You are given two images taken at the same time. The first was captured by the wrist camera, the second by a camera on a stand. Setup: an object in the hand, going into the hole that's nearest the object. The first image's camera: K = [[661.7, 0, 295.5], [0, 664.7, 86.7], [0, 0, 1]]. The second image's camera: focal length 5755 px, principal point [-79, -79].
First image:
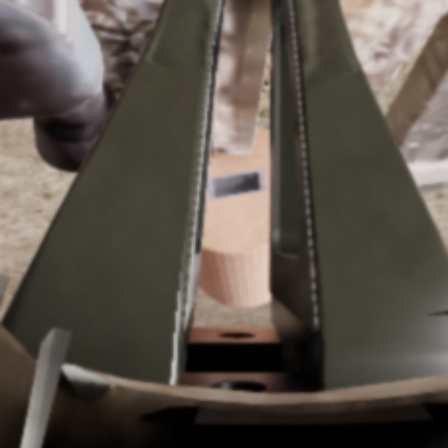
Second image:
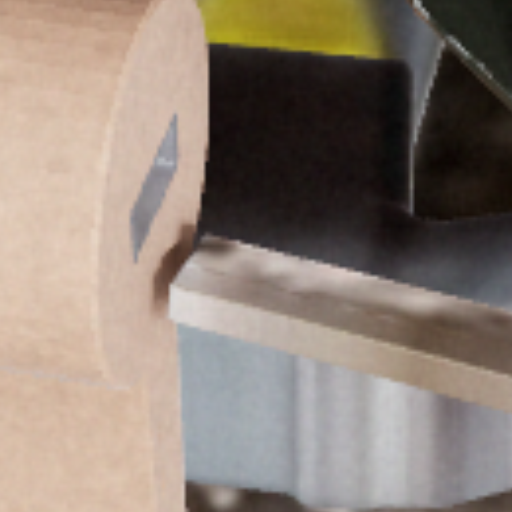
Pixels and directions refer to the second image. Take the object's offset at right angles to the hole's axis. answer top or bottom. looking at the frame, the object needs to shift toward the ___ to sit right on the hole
top
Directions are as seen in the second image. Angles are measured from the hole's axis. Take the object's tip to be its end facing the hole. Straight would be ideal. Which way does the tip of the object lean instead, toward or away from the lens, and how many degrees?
Away from the lens, 3°
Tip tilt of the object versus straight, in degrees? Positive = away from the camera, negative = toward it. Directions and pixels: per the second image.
+3°
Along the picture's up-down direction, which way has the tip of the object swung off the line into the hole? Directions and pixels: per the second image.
Upward
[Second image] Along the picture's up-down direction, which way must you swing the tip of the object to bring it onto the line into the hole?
Downward
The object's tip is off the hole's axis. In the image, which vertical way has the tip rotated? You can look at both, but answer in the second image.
Up
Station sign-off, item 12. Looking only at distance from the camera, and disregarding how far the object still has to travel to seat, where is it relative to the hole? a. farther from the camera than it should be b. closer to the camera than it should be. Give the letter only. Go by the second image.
a
